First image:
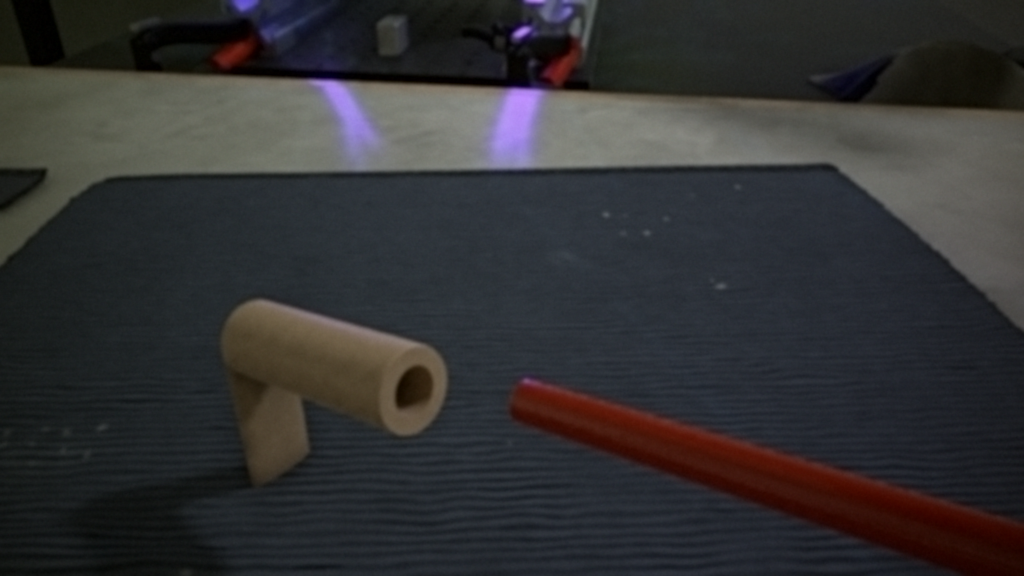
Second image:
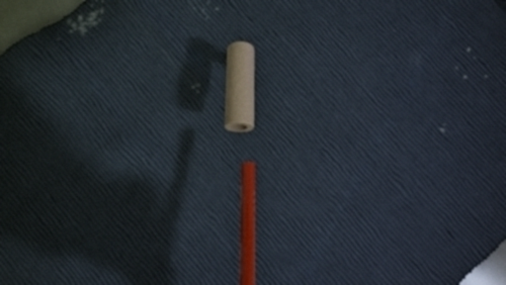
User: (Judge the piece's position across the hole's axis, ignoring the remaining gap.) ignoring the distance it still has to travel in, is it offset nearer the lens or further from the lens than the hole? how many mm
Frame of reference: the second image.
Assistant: nearer the lens, 0.8 mm

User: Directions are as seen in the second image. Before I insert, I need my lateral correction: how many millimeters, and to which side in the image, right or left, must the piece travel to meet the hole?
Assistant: 5.2 mm, left

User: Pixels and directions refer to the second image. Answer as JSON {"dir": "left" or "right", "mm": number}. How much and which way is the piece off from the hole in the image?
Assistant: {"dir": "right", "mm": 5.2}
